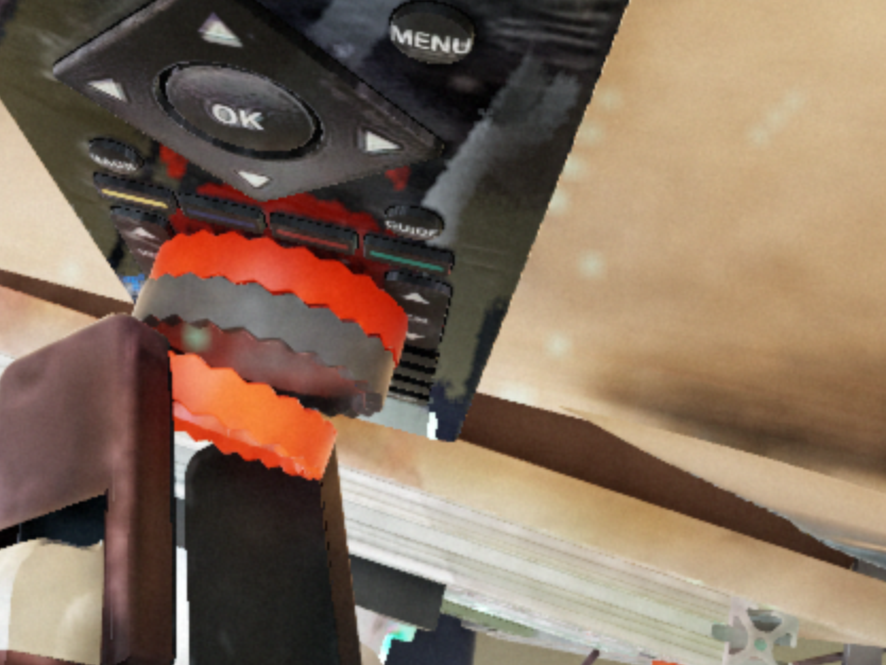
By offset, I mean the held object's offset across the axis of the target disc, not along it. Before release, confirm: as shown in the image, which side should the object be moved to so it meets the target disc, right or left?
Right
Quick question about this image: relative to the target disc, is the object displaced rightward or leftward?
It's displaced leftward.
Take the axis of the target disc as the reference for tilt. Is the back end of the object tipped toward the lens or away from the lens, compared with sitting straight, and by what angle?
Away from the lens, 4.1°
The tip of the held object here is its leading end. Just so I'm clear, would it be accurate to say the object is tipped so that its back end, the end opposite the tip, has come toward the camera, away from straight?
No
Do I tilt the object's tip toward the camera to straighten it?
No.
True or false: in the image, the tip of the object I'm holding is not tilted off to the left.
True
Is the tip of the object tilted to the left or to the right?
The tip is tilted to the right.
